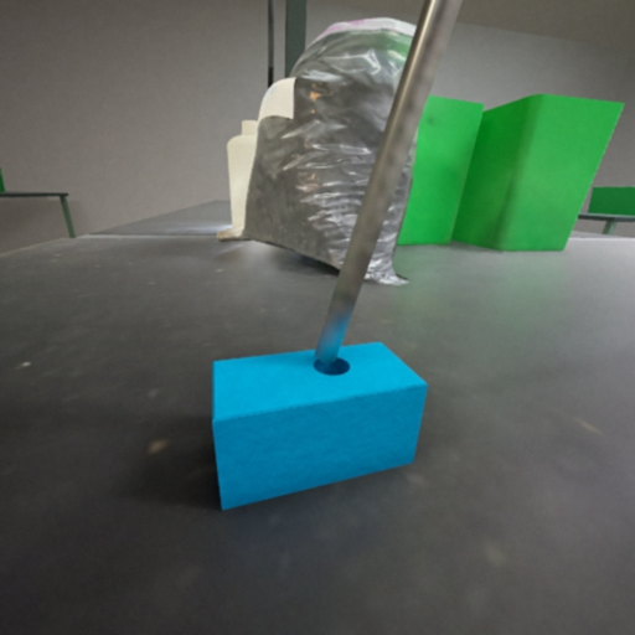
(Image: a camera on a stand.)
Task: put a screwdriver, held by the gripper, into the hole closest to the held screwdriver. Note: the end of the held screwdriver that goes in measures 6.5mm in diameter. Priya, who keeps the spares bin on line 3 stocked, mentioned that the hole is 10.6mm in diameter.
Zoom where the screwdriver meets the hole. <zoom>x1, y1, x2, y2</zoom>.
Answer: <zoom>250, 270, 390, 410</zoom>
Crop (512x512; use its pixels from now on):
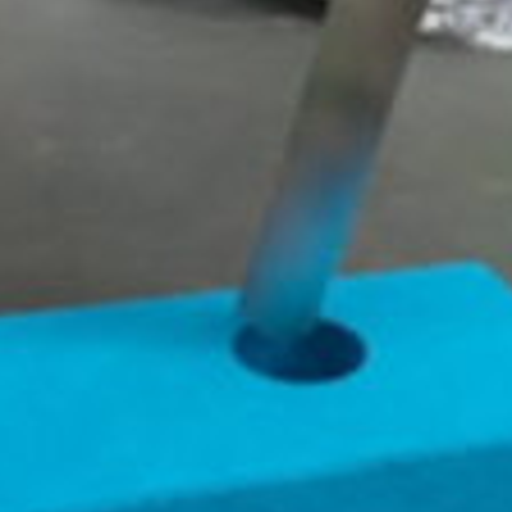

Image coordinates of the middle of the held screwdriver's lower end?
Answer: (273, 318)

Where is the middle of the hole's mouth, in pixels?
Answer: (299, 347)

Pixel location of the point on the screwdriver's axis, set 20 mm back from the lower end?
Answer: (347, 98)

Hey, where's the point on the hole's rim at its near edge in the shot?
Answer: (298, 384)

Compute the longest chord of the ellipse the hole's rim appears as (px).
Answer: 137 px

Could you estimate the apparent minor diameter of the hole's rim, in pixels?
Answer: 68 px

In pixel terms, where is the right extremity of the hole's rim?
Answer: (368, 351)

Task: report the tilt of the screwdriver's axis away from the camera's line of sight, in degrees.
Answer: 57.9°

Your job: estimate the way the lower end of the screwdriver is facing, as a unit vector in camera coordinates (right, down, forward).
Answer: [-0.26, 0.86, 0.43]

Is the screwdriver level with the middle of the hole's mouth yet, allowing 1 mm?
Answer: yes

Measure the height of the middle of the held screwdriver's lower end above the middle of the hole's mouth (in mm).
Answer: 0.8 mm

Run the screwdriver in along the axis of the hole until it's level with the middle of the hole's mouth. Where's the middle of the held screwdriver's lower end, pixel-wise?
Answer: (273, 327)

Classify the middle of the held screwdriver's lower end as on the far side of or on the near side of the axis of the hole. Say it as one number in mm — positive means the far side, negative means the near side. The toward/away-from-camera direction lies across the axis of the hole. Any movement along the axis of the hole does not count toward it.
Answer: 3.0

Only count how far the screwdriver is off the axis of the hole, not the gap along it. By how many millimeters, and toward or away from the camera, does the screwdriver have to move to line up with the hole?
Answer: 3.0 mm toward the camera.

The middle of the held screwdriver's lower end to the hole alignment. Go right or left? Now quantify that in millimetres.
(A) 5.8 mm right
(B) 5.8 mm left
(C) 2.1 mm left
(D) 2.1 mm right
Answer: D

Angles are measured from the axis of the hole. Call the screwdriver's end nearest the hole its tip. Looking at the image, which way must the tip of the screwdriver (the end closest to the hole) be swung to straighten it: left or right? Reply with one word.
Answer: right
